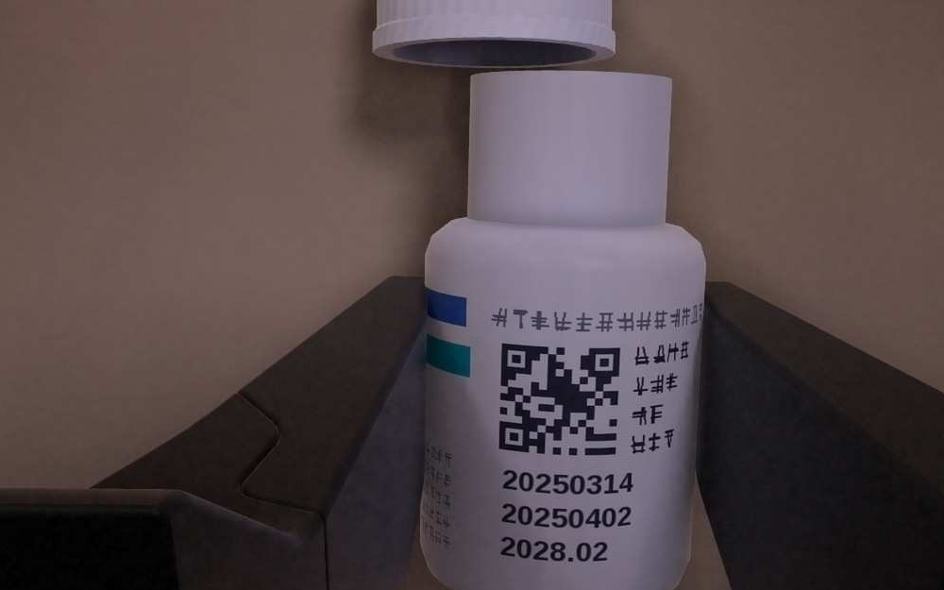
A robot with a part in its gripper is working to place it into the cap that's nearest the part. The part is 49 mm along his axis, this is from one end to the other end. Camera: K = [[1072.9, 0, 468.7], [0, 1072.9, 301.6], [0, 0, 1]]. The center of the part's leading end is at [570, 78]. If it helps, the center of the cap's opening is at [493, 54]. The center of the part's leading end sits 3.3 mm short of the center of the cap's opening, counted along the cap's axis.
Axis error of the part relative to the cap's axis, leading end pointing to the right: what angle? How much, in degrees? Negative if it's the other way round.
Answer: 1
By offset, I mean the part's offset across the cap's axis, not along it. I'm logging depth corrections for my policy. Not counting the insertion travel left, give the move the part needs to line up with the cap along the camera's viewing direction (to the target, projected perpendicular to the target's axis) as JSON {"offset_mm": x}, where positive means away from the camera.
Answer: {"offset_mm": 8.4}
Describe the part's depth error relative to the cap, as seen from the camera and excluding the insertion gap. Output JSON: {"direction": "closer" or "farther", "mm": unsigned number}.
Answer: {"direction": "closer", "mm": 8.4}
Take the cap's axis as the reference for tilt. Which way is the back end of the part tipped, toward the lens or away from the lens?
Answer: Away from the lens
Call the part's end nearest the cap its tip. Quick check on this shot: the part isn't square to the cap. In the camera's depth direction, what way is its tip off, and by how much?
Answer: Toward the camera, 2°
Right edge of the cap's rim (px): [597, 54]
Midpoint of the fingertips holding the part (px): [536, 327]
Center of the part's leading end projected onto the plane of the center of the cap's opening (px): [571, 43]
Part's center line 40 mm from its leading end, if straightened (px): [562, 490]
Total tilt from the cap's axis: 2 degrees
